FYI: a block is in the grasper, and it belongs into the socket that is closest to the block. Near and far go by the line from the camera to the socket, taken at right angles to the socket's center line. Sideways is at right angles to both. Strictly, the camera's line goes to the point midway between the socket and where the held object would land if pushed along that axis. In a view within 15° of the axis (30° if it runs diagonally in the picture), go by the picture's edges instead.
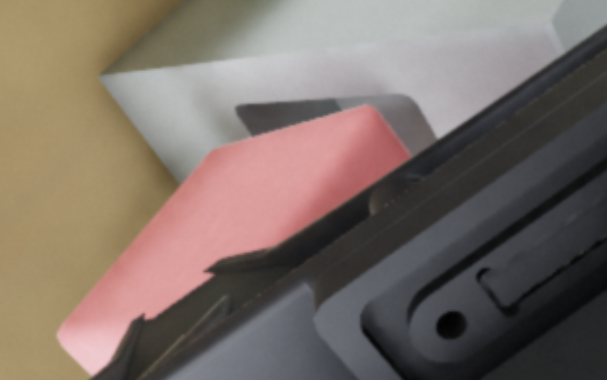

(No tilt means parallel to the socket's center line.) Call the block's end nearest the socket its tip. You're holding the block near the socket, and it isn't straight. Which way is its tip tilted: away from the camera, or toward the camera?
away

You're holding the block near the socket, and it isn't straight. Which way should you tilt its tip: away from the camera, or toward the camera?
toward

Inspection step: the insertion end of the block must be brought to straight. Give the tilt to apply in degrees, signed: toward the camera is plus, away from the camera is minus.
3.4°

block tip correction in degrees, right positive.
2.1

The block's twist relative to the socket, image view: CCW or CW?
CCW

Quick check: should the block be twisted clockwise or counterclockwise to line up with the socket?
clockwise
